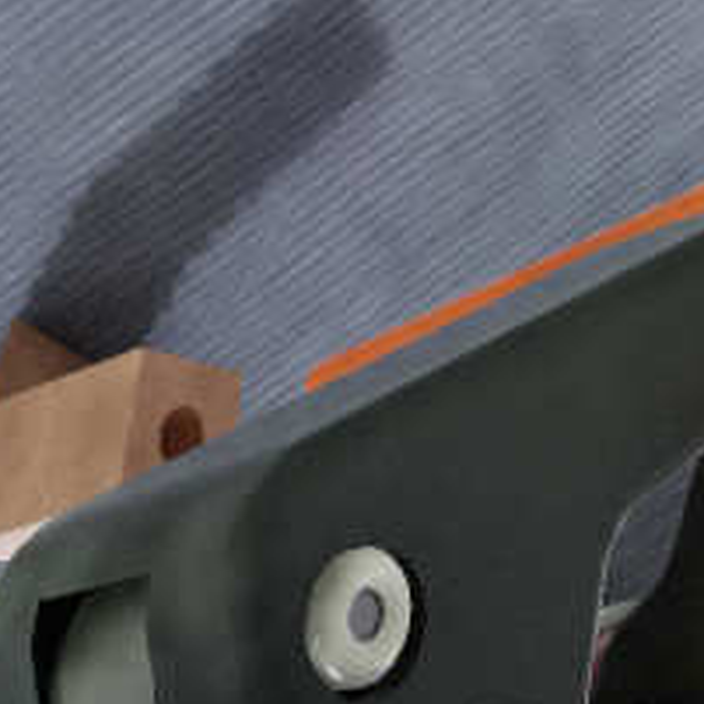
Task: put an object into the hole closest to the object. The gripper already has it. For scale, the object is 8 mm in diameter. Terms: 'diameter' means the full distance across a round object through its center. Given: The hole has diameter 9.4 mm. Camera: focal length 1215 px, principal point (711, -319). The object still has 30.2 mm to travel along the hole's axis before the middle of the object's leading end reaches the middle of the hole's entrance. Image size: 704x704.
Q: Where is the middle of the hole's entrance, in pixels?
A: (182, 437)
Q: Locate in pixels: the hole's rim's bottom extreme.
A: (185, 469)
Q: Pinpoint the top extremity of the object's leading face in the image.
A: (319, 362)
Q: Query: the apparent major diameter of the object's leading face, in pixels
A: 56 px
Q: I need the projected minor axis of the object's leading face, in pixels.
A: 41 px
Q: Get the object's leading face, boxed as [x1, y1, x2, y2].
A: [303, 362, 344, 417]
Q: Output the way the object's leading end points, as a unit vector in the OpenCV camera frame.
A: [-0.77, 0.51, 0.39]
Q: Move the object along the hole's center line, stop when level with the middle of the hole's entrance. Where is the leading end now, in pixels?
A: (182, 439)
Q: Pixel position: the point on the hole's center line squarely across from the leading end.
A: (324, 387)
